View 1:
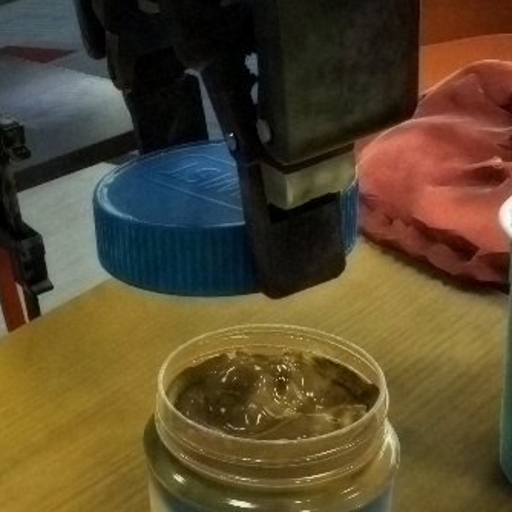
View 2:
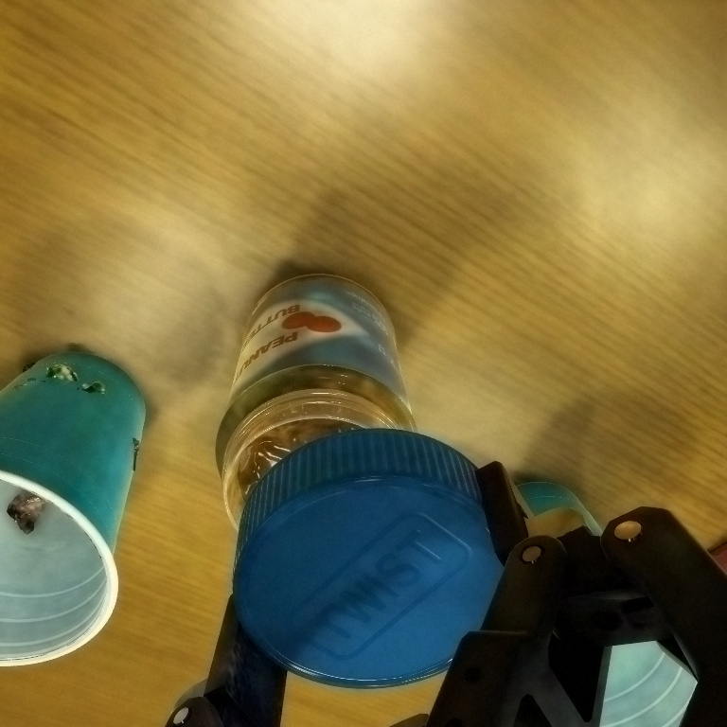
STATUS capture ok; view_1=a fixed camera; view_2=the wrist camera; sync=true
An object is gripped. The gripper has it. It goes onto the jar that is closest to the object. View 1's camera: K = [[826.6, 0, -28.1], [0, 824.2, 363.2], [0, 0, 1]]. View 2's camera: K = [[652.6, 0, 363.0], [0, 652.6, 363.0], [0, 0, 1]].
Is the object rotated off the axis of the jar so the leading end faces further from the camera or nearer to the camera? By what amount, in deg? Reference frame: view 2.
Further, 1.0°
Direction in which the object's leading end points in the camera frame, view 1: [0.18, 0.84, 0.51]
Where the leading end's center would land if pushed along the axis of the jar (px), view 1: [222, 348]
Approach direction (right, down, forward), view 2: [-0.06, -0.46, 0.89]
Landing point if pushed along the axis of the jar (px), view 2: [363, 459]
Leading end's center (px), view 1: [221, 240]
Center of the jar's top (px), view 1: [266, 377]
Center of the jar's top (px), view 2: [318, 496]
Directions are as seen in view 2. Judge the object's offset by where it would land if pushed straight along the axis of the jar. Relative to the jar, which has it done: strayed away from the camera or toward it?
toward
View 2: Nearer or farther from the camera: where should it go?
farther
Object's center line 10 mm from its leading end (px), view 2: [374, 565]
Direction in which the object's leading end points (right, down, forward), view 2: [-0.06, -0.44, 0.90]
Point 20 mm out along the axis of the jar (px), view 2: [318, 537]
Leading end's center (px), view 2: [371, 539]
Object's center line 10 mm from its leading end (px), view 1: [220, 208]
